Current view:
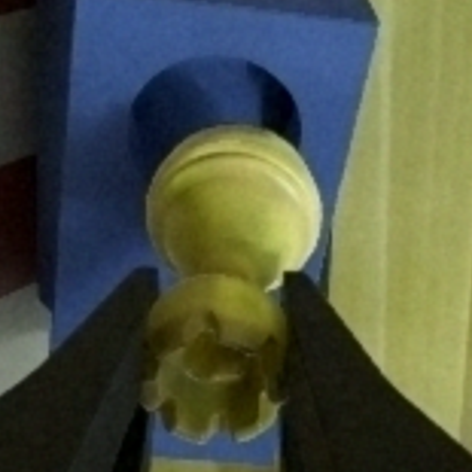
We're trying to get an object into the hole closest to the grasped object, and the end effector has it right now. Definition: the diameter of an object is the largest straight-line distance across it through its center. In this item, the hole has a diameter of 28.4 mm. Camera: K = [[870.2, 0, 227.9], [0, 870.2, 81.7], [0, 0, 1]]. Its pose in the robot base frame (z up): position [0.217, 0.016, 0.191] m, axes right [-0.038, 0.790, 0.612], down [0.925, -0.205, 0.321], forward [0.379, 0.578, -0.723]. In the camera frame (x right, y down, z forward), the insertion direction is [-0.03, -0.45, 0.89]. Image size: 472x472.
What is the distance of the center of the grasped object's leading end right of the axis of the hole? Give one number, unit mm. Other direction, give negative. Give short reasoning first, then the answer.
Leading end at (236, 191), hole at (214, 134)
Gap along the axis ≈ 12.2 mm
Pushed straight in, it lands at (233, 149)
Its miss has a component of 18.3 px right
Scale that way ≈ 6.15 px/mm
Offset = 18.3 / 6.15 = 3.0 mm
Answer: 3.0
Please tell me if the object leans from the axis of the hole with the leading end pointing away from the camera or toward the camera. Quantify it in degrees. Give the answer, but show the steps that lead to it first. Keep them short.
If it were straight, the object would be seen about 34° from end-on
It's seen about 30° from end-on
Its rear end leans 34 - 30 = 4° toward the camera, so its leading end points away from the camera
Answer: Away, 4 degrees
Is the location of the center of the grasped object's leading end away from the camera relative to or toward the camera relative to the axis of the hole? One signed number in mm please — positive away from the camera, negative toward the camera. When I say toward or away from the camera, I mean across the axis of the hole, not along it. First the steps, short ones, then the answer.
Leading end at (236, 191), hole at (214, 134)
Gap along the axis ≈ 12.2 mm
Pushed straight in, it lands at (233, 149)
Its miss has a component of 15.7 px away from the camera
Scale that way ≈ 5.29 px/mm
Offset = 15.7 / 5.29 = 3.0 mm
Answer: 3.0
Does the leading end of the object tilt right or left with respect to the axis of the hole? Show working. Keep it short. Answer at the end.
Leading end at (236, 191)
30 mm back along its center line: (220, 317)
If it were straight, that would be at (246, 332)
The difference has a component of 24.9 px left
At about 8.35 px/mm, that's 24.9 / 8.35 = 3.0 mm
Its rear end leans asin(3.0 / 30) = 6° that way, so its leading end points right
Answer: Right
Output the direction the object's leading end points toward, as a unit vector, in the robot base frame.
[-0.01, 0.67, -0.75]
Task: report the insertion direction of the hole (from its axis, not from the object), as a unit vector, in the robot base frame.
[-0.08, 0.58, -0.81]
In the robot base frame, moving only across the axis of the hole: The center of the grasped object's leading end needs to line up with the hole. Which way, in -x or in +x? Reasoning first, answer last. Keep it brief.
Move right ≈ -3.0 mm, along [-0.08, 0.80, 0.59]
Move away from the camera ≈ -3.0 mm, along [0.99, 0.11, -0.01]
x: -3.0 × -0.08 + -3.0 × 0.99 = -2.7 mm
Answer: -x
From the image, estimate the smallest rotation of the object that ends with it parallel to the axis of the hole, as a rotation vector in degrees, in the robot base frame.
[-6, 3, 3]
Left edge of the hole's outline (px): (126, 139)
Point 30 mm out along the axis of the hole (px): (217, 250)
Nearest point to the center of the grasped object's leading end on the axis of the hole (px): (215, 175)
